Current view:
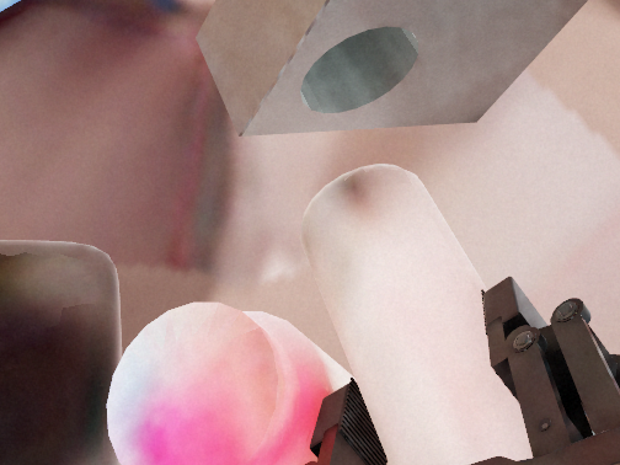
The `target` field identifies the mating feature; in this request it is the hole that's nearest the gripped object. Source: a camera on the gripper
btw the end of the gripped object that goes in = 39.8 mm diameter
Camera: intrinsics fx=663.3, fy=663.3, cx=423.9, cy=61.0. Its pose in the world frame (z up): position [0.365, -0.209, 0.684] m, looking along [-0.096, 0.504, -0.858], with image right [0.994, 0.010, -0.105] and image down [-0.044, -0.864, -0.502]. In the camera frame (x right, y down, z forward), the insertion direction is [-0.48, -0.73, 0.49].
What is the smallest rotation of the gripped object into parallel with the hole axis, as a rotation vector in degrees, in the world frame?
[12, 7, 0]

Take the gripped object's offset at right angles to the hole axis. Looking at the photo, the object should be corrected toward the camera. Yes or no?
Yes

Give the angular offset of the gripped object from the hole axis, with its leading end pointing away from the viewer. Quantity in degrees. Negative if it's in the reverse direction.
13

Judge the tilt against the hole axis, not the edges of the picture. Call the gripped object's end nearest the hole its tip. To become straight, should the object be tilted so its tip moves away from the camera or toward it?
It should be tilted so its tip moves toward the camera.

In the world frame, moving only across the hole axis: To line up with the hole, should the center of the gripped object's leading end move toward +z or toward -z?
+z

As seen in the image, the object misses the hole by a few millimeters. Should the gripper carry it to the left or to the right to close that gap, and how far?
To the right, 20.2 mm

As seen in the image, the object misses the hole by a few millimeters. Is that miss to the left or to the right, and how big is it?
To the left, 20.2 mm

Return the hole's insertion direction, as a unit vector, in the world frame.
[-0.49, 0.87, 0.00]

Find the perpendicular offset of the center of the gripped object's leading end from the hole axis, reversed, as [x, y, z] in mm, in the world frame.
[17.3, 9.7, 12.9]

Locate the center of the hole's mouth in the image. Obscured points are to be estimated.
(361, 72)

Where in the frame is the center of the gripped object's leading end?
(359, 206)

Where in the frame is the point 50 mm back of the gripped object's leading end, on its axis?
(434, 355)

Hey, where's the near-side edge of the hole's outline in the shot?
(346, 37)

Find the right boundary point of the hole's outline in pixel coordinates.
(418, 41)

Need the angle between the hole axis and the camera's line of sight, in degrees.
59 degrees

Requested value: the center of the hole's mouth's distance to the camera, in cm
20.9 cm

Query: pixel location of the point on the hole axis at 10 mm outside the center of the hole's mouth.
(375, 96)

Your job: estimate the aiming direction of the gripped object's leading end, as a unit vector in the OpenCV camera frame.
[-0.44, -0.60, 0.67]

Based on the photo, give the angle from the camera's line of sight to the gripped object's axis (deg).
55 degrees

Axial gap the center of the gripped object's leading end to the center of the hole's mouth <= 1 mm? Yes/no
no

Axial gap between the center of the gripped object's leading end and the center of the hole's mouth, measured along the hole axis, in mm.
33.6 mm

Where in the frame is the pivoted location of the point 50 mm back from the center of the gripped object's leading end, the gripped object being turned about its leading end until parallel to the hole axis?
(441, 365)

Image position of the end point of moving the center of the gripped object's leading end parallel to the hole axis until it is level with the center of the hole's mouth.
(314, 119)
